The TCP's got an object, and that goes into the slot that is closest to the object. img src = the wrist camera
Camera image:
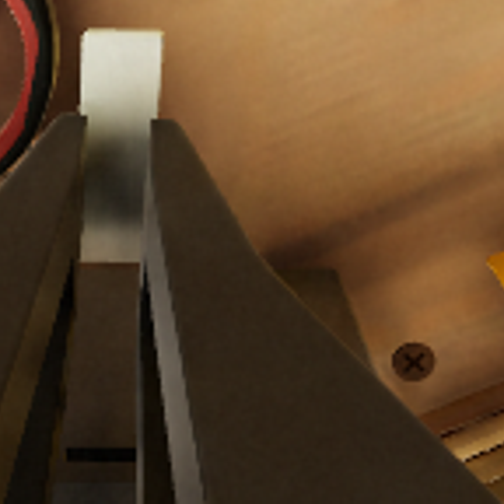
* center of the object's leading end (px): (110,259)
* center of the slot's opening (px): (106,454)
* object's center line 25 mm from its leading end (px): (119,72)
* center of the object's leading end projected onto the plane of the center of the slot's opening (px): (113,408)

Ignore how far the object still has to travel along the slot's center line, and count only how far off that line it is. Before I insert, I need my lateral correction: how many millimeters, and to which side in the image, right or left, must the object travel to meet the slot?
1 mm, left

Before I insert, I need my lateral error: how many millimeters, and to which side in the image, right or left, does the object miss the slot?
1 mm, right

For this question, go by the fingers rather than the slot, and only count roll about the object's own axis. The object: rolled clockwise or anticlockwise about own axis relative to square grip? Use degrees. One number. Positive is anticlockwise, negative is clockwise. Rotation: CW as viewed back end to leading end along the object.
+1

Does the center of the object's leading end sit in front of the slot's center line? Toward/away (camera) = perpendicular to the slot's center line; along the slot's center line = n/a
no

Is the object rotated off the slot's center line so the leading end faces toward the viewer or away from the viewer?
away

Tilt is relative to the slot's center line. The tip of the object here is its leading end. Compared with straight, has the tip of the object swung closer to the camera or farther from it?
farther
